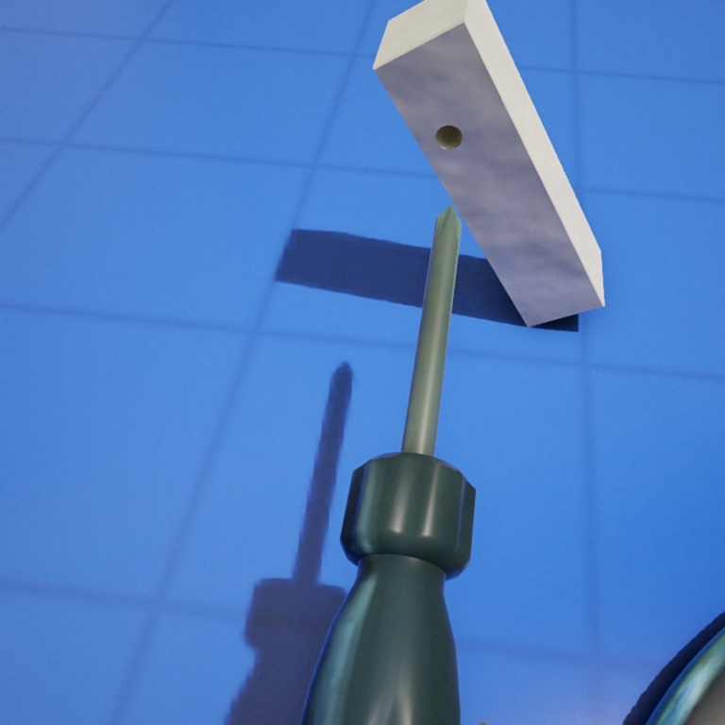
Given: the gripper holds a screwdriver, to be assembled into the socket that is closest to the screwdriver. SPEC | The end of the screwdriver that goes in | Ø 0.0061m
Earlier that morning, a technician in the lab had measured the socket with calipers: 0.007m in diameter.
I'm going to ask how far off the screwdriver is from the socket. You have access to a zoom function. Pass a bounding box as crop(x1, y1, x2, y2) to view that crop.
crop(380, 100, 590, 310)
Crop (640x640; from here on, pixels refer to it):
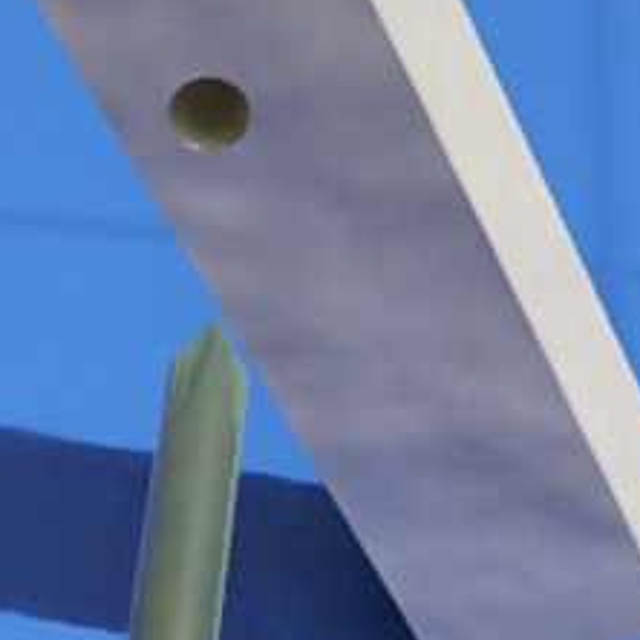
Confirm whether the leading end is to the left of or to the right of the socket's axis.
right
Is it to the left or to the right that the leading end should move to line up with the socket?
left
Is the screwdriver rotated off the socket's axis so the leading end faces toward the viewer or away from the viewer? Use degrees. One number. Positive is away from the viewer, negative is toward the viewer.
-6
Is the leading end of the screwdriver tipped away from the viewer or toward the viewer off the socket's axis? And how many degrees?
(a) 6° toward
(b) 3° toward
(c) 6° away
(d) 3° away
a
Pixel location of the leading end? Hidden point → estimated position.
[214, 327]
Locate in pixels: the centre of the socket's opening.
[209, 114]
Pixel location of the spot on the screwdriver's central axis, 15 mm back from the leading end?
[195, 471]
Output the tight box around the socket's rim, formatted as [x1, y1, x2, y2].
[167, 77, 250, 151]
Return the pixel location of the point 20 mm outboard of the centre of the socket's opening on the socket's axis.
[185, 253]
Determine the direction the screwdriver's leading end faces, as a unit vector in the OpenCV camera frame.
[0.16, -0.82, 0.55]
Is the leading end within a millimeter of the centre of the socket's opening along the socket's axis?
no
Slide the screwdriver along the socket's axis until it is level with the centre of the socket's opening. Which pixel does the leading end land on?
[245, 126]
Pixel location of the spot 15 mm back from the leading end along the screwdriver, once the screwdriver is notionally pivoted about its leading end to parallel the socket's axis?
[195, 454]
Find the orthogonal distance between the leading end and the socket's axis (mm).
3.2
